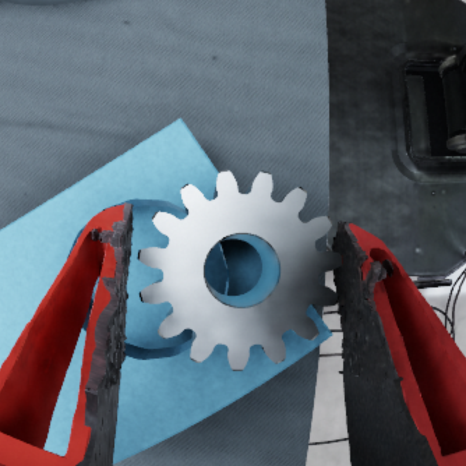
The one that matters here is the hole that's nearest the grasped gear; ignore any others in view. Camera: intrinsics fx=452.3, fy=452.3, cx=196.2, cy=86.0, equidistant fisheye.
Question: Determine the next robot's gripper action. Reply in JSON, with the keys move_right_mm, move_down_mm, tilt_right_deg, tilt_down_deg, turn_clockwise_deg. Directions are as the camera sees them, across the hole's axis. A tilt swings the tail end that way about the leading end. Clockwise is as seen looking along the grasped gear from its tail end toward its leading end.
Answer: {"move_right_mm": -23.0, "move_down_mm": 3.5, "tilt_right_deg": -2, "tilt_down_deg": 0, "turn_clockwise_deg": 0}
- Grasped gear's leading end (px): x=233, y=267
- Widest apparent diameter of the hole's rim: 165 px
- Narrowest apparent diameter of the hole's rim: 159 px
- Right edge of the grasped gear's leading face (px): x=314, y=263
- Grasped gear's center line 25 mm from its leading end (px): x=242, y=270
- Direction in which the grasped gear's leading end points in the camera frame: [0.01, 0.37, 0.93]
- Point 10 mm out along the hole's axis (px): x=138, y=281
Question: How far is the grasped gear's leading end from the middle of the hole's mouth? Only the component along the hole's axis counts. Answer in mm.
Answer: Hard to tell when looking along the axis: roughly 0 to 7 mm. A side view would settle it.
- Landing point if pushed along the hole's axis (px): x=232, y=267
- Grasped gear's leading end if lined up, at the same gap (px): x=142, y=280
